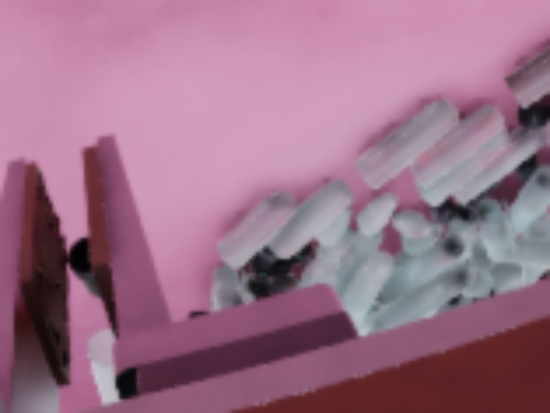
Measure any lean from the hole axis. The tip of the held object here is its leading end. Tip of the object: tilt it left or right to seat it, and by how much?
Left by 6°
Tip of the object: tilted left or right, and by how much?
Right by 6°
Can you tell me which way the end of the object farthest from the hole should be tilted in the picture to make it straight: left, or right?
Right
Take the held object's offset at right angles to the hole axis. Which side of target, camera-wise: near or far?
Far.
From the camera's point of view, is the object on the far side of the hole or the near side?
The far side
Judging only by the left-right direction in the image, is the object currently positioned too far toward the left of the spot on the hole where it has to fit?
No
